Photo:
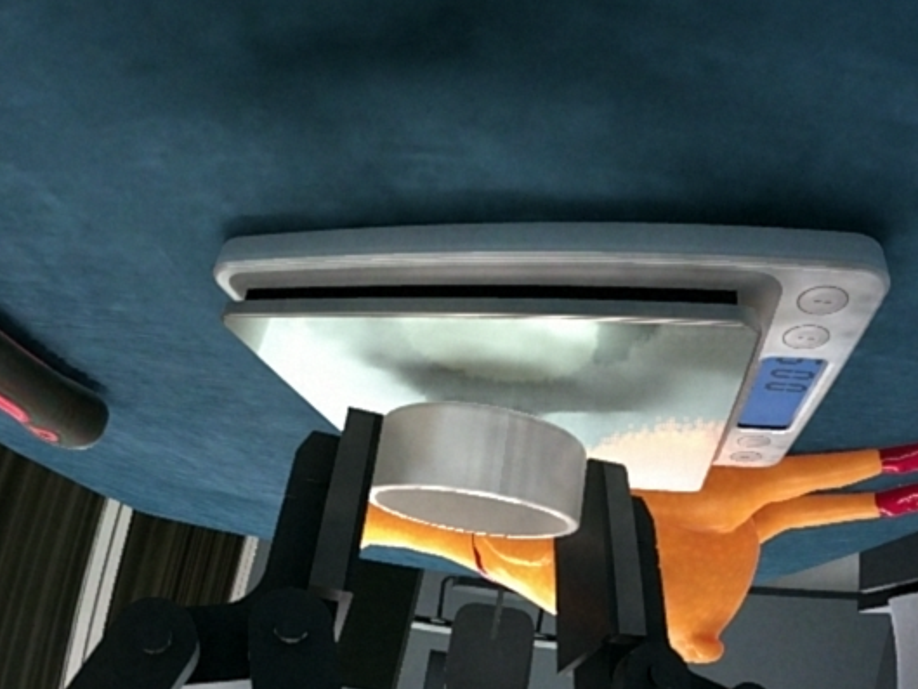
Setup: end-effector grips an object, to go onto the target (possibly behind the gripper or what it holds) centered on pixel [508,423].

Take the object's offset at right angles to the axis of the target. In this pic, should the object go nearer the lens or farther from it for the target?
Farther
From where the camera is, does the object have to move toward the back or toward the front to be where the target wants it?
back
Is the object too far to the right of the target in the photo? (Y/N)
N
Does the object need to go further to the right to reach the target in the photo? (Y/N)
Y
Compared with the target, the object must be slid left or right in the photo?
Right
